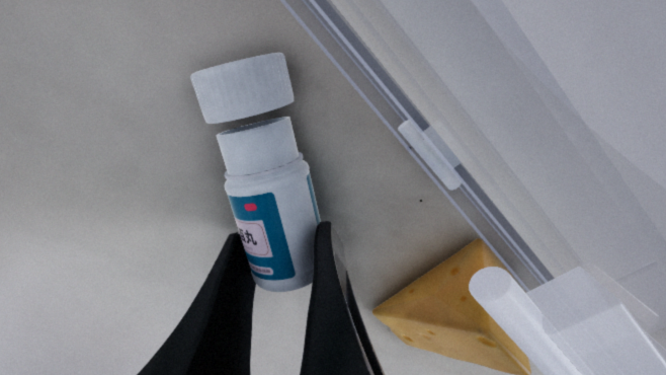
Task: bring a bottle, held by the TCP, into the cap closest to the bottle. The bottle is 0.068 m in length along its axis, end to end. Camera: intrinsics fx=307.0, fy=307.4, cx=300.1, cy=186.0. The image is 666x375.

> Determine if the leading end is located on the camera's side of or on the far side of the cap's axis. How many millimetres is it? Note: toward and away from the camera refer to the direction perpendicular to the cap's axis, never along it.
Can't tell exactly from this view: probably between 1.0 mm to the camera's side and 16.0 mm to the far side. I'd look again from closer, or from another side.
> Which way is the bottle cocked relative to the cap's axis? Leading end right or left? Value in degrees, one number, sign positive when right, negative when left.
1
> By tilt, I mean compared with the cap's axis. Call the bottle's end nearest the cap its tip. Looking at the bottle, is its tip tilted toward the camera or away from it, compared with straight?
away
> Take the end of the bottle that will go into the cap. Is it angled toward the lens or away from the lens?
Away from the lens
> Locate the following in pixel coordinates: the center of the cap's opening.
(250,111)
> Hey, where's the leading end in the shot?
(253,125)
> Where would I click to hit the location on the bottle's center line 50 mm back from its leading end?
(282,234)
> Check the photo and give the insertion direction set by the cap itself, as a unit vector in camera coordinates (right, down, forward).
[-0.22, -0.91, -0.36]
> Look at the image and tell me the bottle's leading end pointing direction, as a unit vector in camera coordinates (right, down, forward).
[-0.22, -0.93, -0.29]
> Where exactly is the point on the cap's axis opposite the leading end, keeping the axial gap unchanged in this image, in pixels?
(254,125)
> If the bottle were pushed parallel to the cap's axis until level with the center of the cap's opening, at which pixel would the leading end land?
(249,110)
